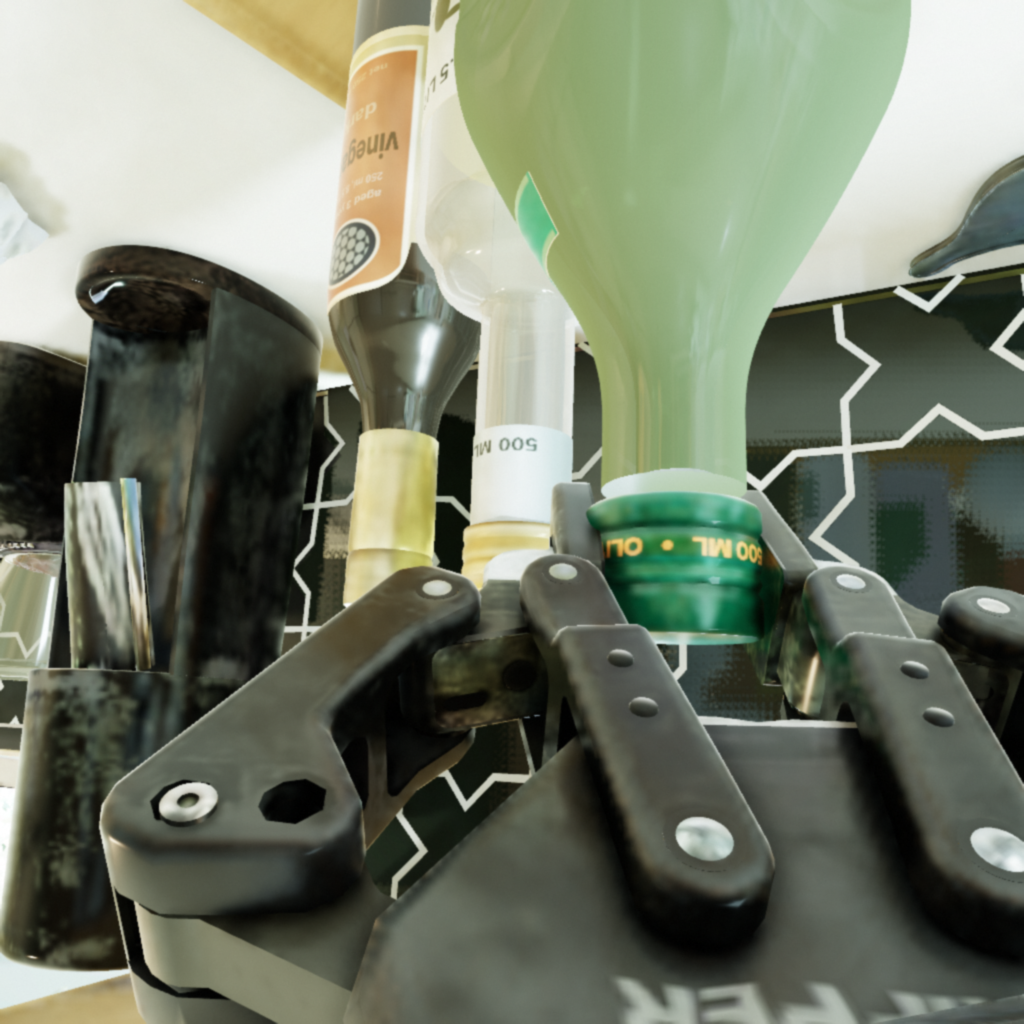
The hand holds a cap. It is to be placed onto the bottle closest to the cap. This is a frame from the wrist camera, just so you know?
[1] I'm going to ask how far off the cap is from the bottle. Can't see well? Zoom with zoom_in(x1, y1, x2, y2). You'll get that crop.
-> zoom_in(500, 440, 780, 720)
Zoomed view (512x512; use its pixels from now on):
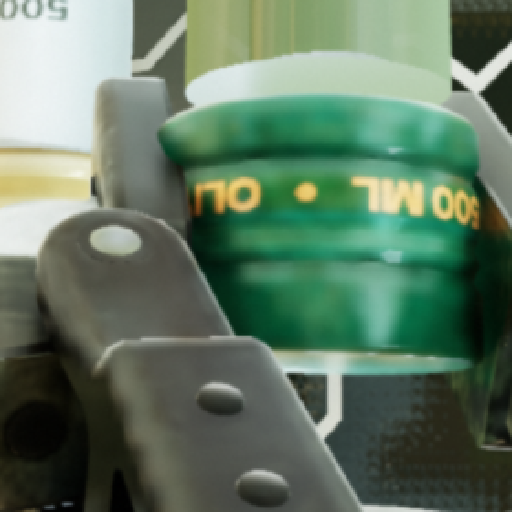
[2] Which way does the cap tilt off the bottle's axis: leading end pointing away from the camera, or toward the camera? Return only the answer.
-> Toward
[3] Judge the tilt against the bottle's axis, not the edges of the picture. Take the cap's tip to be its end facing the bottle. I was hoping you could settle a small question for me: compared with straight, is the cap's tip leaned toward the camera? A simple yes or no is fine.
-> Yes
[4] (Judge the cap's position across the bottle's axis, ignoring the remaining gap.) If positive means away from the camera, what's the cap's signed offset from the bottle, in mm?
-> +4 mm
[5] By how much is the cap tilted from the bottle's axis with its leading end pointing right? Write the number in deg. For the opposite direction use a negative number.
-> 0.0
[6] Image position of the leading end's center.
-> (314, 126)
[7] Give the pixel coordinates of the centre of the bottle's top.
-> (316, 94)
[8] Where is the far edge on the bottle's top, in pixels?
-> (316, 126)
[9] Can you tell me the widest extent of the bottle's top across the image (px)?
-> 269 px
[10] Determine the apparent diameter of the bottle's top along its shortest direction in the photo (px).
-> 70 px
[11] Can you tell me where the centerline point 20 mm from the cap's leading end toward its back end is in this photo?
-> (314, 330)
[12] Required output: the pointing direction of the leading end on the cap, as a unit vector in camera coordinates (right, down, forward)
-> [0.04, -0.98, 0.21]
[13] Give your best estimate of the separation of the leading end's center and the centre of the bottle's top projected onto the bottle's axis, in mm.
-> 2 mm
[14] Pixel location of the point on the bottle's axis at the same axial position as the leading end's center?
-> (316, 117)
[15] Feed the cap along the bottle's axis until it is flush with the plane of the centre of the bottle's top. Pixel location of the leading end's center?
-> (314, 104)
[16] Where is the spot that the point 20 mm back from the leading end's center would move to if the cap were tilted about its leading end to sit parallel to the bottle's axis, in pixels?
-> (315, 330)
